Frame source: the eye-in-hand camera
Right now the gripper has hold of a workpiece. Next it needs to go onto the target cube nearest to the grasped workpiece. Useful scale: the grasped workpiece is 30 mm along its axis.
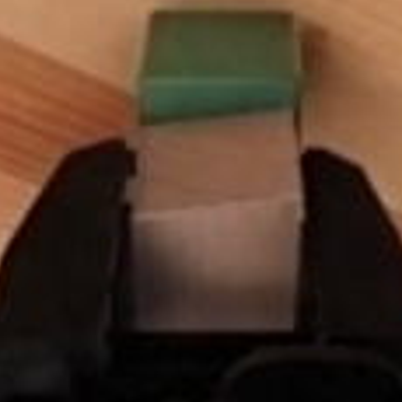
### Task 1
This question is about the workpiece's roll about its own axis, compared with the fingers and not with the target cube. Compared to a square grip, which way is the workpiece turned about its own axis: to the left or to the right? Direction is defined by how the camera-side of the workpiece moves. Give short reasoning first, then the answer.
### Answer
Across its leading end, its midline runs from (139, 195) to (300, 176)
Square in the fingers, that would run from (137, 185) to (301, 187)
So it's rolled about 9° to the left
=> Left

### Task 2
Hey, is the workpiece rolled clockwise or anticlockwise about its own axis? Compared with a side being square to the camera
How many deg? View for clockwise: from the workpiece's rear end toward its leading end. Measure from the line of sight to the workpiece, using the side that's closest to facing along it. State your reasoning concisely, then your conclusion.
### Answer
Across its leading end, its midline runs from (139, 195) to (300, 176)
Square to the camera, that would run from (137, 185) to (301, 187)
So it's rolled about 9° anticlockwise
=> 9 degrees anticlockwise

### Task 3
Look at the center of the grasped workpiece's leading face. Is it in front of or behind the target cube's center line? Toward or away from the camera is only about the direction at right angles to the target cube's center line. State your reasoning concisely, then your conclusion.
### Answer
Leading end at (220, 186), target cube at (221, 149)
Gap along the axis ≈ 2.8 mm
Pushed straight on, it lands at (220, 177)
Its miss has a component of 28.3 px away from the viewer
Scale that way ≈ 4.58 px/mm
Offset = 28.3 / 4.58 = 6.2 mm
=> Behind

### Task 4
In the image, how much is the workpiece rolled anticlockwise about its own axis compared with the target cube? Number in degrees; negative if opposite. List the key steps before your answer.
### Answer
Across its leading end, its midline runs from (139, 195) to (300, 176)
Matched to the target cube, that would run from (138, 187) to (301, 185)
So it's rolled about 7° anticlockwise
=> 7

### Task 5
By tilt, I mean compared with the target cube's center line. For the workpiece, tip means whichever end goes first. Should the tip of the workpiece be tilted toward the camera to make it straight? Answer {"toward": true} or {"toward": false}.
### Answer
{"toward": true}

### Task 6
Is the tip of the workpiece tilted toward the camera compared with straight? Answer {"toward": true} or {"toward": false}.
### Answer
{"toward": false}
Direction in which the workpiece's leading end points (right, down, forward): [-0.08, -0.57, 0.82]
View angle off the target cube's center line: 32 degrees
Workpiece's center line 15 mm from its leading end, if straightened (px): (218, 235)
